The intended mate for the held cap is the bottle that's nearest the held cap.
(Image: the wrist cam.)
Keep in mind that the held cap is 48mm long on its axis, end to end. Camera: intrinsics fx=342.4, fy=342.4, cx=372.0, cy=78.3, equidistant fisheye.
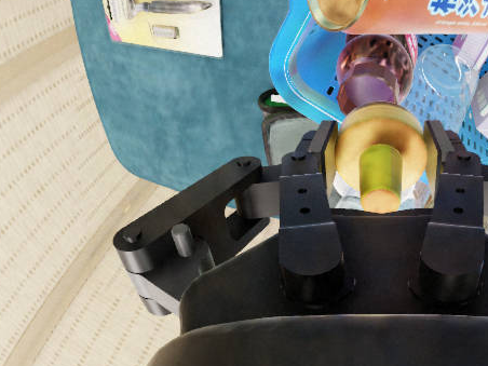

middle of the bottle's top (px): (366, 100)
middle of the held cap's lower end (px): (380, 138)
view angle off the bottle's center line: 32°
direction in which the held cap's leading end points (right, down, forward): [0.02, -0.34, 0.94]
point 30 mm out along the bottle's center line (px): (358, 131)
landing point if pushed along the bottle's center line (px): (387, 100)
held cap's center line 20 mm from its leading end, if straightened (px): (375, 166)
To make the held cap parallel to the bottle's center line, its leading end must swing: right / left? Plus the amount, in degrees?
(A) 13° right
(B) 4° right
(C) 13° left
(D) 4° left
B
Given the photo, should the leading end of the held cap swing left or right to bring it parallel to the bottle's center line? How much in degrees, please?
4° right
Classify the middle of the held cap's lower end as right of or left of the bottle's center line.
right
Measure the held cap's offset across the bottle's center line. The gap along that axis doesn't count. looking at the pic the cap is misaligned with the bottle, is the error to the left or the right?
to the right
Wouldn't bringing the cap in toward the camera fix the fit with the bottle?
No
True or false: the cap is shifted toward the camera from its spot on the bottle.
True
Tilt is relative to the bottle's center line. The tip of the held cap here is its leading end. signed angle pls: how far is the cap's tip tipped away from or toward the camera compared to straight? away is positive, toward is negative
+8°
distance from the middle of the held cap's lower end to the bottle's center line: 12 mm
